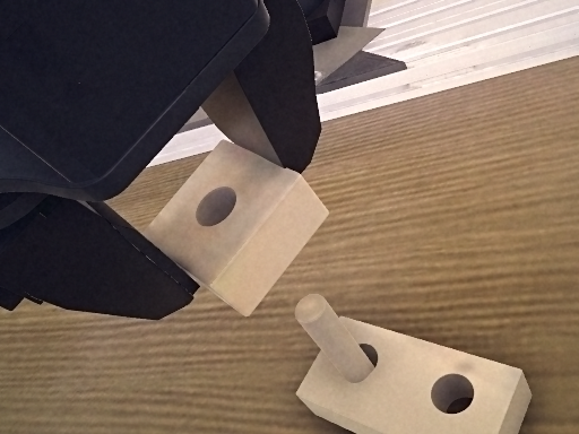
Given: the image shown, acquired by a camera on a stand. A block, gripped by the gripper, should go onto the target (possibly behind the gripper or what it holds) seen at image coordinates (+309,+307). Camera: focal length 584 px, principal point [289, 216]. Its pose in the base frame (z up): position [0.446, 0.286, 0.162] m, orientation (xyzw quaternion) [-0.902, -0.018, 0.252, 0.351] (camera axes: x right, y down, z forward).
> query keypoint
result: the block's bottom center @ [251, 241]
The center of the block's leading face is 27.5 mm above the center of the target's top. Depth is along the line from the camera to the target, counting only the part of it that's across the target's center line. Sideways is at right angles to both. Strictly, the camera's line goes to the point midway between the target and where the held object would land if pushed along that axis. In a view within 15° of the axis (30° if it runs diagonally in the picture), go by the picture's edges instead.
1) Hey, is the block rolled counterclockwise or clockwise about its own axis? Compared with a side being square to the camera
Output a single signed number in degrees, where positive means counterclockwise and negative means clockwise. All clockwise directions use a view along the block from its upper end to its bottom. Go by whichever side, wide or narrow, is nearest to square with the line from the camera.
10
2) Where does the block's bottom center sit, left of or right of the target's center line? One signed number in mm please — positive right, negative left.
-1.2
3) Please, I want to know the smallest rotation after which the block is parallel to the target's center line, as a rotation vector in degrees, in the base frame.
[-7, 0, 0]
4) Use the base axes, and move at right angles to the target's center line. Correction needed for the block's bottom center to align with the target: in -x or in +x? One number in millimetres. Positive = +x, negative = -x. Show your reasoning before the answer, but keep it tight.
Move right ≈ 1.2 mm, along [0.74, 0.67, 0.00]
Move away from the camera ≈ -2.3 mm, along [-0.67, 0.74, 0.00]
x: 1.2 × 0.74 + -2.3 × -0.67 = 2.4 mm
Answer: 2.4
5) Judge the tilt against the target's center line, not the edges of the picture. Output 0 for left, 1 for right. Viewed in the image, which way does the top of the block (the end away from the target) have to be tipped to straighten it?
1
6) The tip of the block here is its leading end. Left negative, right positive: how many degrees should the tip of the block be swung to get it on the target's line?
-5°
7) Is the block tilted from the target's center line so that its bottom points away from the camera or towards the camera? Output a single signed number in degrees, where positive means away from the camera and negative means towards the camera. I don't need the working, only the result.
5
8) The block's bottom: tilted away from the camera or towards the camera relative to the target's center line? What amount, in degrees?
away, 5°
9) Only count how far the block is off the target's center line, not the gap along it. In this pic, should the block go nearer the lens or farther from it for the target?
Nearer
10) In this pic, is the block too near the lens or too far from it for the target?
Too far
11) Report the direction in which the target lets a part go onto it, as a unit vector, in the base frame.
[0.00, 0.00, -1.00]
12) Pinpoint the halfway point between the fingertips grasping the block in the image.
[216, 211]
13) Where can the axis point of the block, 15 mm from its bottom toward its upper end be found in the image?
[216, 205]
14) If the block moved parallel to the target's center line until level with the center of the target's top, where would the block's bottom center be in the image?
[301, 304]
